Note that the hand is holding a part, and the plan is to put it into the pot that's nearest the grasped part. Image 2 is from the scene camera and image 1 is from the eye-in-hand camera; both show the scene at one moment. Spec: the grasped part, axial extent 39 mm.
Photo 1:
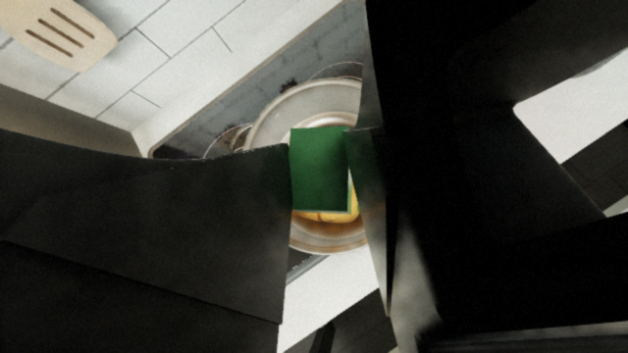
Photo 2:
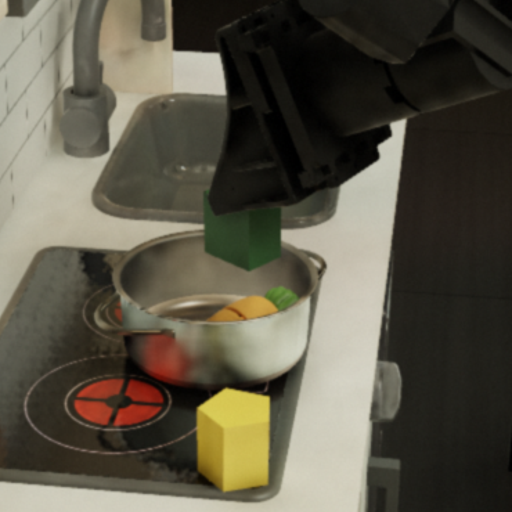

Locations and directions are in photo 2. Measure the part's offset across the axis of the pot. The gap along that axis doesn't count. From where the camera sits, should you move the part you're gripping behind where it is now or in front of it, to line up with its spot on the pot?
Behind
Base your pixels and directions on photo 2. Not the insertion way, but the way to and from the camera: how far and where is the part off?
7 mm too close to the camera
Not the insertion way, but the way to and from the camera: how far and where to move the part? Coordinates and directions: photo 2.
7 mm farther from the camera
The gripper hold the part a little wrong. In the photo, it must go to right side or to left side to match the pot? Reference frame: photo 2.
Left side
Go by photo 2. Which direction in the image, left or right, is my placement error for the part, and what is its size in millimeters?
Right, 16 mm
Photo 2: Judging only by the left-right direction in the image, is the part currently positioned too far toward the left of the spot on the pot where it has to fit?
No
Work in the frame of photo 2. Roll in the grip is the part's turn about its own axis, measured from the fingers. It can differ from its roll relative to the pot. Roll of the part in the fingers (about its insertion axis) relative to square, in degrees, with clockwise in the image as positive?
11°
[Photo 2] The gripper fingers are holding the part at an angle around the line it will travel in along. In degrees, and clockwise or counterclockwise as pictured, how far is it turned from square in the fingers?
11 degrees, clockwise
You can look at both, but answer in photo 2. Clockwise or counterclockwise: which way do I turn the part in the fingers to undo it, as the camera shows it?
counterclockwise
